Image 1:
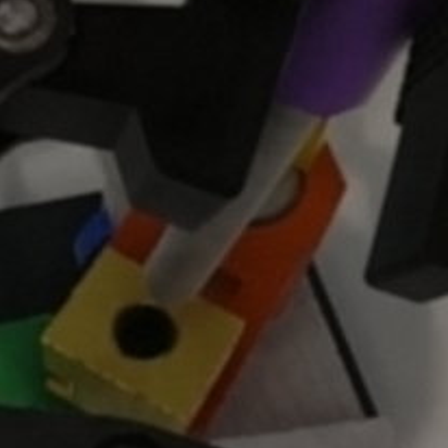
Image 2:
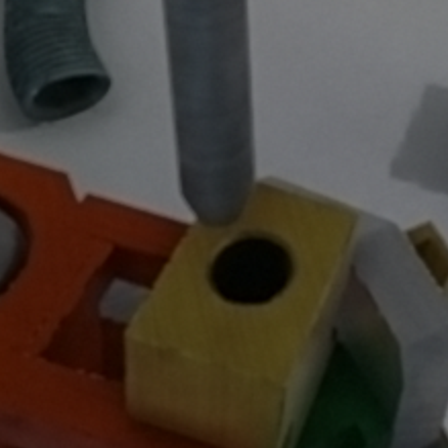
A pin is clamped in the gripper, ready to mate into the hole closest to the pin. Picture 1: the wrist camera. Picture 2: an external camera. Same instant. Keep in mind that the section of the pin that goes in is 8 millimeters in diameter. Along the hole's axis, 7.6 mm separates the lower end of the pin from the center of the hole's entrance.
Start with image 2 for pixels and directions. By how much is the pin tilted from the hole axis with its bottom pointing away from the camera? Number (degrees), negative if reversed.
-10

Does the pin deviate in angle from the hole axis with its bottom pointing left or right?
Right

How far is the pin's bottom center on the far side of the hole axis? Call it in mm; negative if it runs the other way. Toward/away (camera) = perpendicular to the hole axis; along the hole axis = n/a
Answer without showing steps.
1.7

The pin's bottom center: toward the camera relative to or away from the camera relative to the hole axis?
Away

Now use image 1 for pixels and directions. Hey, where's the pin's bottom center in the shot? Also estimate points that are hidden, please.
(163, 290)

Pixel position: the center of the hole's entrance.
(144, 331)

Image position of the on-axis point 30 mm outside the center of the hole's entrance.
(161, 247)

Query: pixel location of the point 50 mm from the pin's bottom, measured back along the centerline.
(300, 77)

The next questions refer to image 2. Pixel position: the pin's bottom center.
(220, 213)

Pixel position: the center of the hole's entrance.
(253, 267)

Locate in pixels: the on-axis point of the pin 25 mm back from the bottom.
(206, 15)

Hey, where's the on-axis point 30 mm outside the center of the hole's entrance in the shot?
(266, 75)

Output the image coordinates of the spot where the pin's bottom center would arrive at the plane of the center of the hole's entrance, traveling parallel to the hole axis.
(218, 256)

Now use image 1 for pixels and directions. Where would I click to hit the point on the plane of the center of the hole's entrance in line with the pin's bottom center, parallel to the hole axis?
(159, 309)
